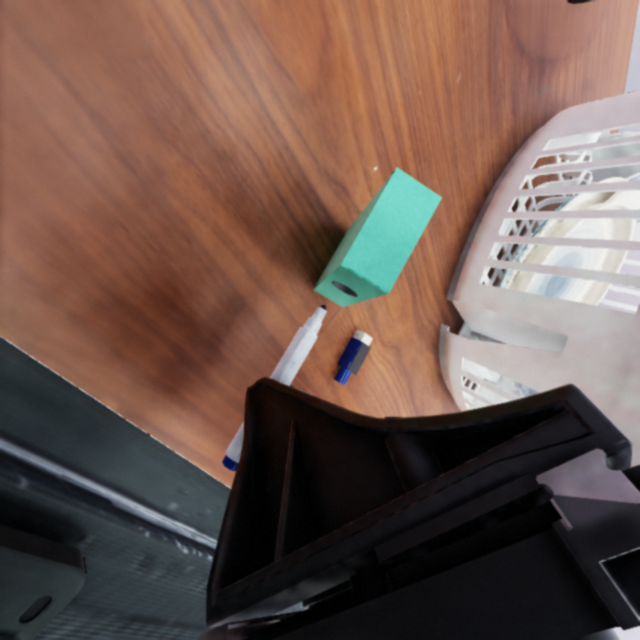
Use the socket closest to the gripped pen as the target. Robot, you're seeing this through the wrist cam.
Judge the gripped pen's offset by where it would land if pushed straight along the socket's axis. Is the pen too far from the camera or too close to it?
Too far from the camera, by 4.4 mm.
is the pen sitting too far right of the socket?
no
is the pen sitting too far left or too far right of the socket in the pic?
too far left
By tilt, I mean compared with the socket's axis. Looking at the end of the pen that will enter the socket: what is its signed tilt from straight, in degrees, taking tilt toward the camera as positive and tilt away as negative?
-4°
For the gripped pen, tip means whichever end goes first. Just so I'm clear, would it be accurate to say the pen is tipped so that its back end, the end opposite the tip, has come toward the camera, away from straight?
Yes
